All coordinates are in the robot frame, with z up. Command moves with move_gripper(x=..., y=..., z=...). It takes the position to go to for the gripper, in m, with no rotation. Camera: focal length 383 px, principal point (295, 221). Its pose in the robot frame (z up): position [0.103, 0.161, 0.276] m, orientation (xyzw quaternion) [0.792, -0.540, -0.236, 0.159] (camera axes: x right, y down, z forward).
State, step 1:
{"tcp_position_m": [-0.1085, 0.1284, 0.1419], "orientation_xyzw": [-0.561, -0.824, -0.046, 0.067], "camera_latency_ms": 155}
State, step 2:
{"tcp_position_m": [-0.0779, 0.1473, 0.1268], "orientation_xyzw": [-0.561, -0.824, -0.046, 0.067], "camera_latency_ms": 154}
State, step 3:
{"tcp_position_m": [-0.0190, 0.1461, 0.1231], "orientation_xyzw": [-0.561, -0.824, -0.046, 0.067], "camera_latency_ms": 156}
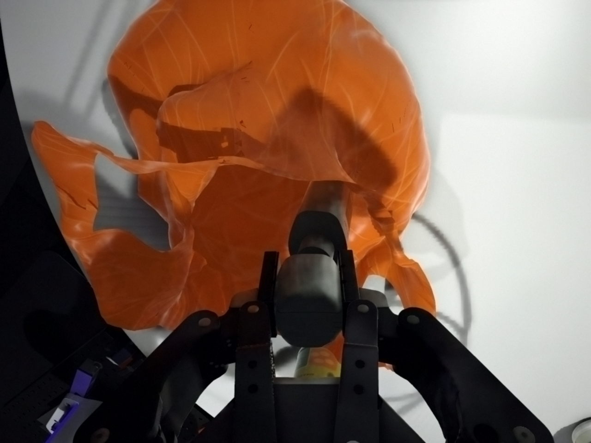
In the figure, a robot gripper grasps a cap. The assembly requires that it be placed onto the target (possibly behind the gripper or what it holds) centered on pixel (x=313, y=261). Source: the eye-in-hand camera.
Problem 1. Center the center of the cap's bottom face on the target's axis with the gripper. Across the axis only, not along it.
move_gripper(x=-0.0166, y=0.1473, z=0.1231)
